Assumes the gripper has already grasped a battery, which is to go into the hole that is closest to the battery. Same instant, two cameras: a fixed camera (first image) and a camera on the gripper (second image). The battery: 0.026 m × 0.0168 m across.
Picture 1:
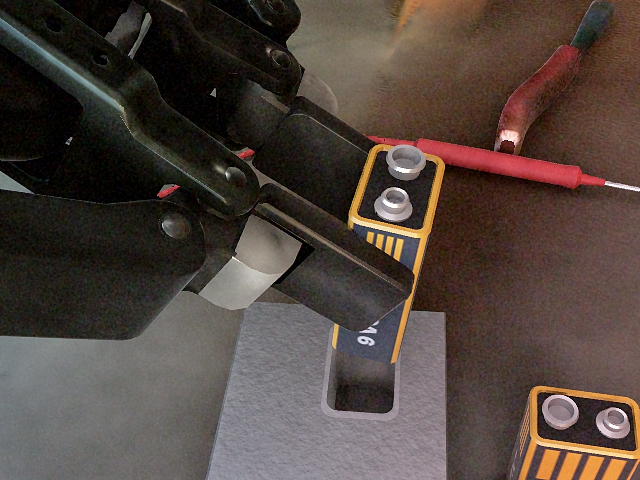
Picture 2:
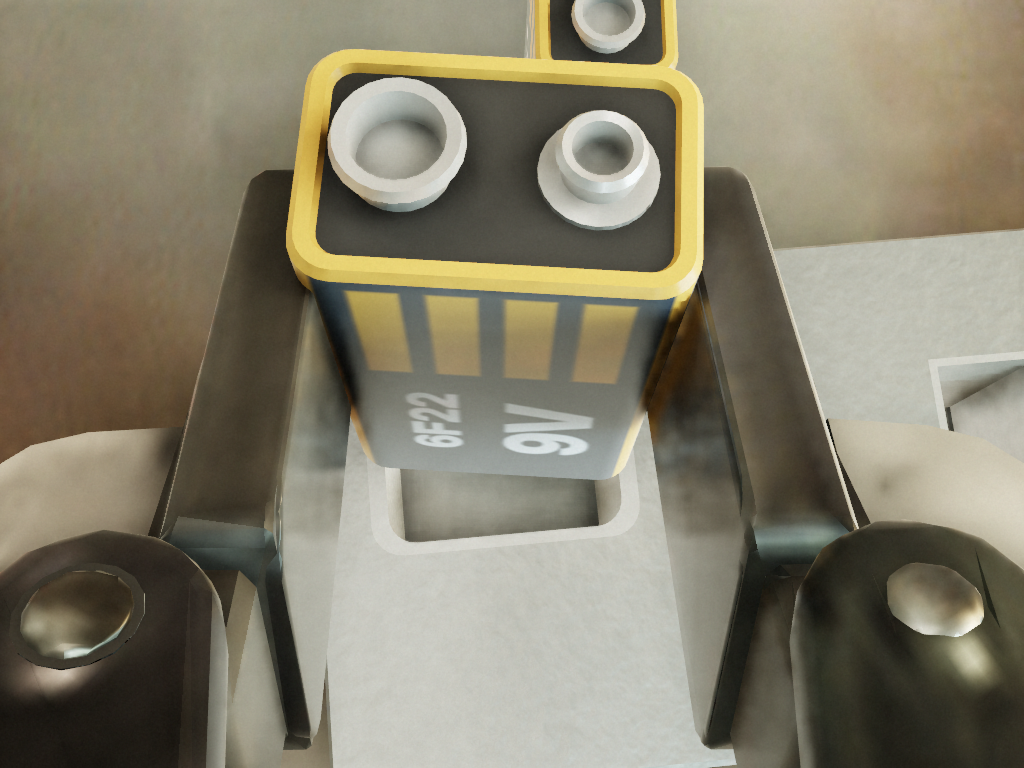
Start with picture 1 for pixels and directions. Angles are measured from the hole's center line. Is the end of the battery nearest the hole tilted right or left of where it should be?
left
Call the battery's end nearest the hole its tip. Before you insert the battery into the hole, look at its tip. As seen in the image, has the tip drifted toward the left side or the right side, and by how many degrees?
The left side, 6 degrees
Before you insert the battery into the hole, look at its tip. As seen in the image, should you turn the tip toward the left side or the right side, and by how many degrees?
The right side, 6 degrees
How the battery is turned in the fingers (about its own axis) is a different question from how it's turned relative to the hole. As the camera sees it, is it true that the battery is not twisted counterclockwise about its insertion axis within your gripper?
Yes
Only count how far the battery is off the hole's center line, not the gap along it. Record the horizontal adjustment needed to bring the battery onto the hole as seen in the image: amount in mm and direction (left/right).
2.8 mm left
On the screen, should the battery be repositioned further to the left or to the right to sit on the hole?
It should be repositioned further to the left.
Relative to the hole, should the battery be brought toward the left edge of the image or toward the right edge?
It should be brought toward the left edge.
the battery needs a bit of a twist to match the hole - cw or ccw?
ccw
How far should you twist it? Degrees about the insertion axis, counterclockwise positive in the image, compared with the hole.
+9
